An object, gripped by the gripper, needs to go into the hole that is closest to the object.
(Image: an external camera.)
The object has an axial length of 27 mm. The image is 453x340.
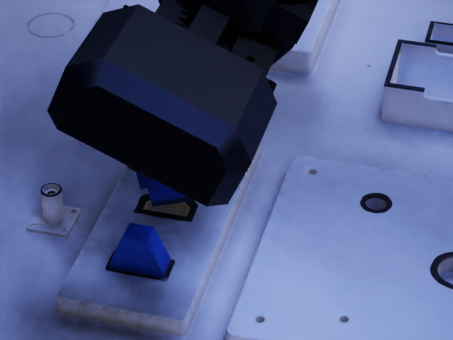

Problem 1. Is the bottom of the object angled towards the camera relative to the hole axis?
yes
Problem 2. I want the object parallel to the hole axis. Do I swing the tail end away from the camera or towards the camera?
towards
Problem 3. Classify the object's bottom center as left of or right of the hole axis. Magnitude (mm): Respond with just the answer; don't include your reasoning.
right, 2.4 mm
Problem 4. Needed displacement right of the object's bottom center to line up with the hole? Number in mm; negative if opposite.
-2.4
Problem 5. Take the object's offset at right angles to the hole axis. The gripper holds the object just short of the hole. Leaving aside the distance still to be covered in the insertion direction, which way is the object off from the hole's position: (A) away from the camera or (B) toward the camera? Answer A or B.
B
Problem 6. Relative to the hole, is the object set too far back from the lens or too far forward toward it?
Too far forward toward the lens, 1.7 mm.
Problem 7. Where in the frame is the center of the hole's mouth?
(168, 205)
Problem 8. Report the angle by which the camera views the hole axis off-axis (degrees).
51 degrees
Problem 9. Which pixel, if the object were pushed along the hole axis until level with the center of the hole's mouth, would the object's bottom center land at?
(174, 208)
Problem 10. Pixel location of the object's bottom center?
(173, 198)
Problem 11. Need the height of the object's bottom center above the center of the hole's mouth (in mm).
5.2 mm
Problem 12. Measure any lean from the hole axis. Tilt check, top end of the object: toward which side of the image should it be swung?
Right
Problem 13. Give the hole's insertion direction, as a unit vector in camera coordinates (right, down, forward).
[0.00, 0.79, 0.61]
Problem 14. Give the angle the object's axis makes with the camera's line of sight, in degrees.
58 degrees
